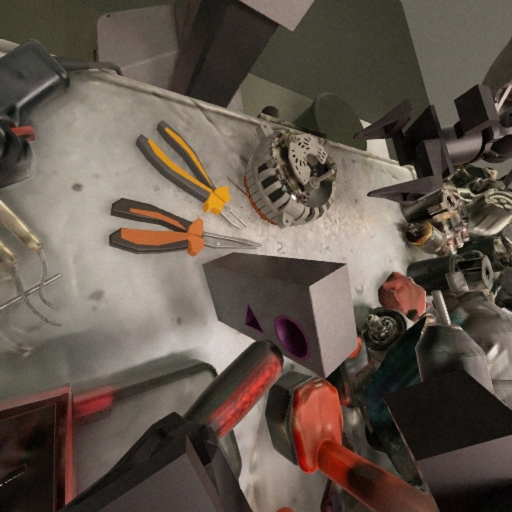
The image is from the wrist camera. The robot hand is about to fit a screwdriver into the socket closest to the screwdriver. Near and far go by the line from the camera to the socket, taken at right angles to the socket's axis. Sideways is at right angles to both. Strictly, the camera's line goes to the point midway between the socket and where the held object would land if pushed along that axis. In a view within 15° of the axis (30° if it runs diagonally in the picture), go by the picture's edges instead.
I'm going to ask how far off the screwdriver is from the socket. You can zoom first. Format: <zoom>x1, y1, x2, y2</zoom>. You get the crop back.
<zoom>190, 280, 390, 480</zoom>
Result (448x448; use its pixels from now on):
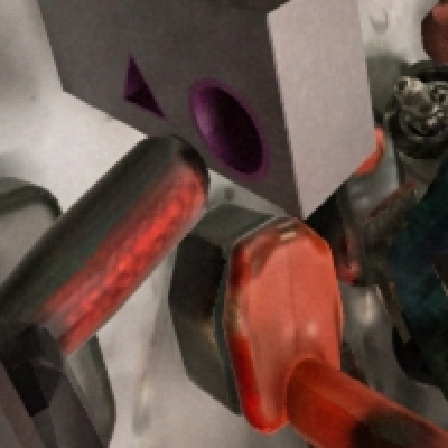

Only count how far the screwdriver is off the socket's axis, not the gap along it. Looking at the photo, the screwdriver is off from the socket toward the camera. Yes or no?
Yes

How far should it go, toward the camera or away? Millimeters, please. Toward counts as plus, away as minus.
-3.0 mm

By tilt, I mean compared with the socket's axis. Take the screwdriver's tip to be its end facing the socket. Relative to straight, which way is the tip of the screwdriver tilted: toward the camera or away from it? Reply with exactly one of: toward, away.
away

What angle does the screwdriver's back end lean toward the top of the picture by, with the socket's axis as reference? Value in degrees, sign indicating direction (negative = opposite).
-10

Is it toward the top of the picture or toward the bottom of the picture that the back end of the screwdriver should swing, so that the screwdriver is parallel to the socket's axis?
up
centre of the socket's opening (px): [227, 129]
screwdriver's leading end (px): [186, 159]
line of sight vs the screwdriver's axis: 61°
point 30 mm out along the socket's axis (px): [164, 176]
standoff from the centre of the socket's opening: 21.7 mm
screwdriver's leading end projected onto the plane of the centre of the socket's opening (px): [231, 126]
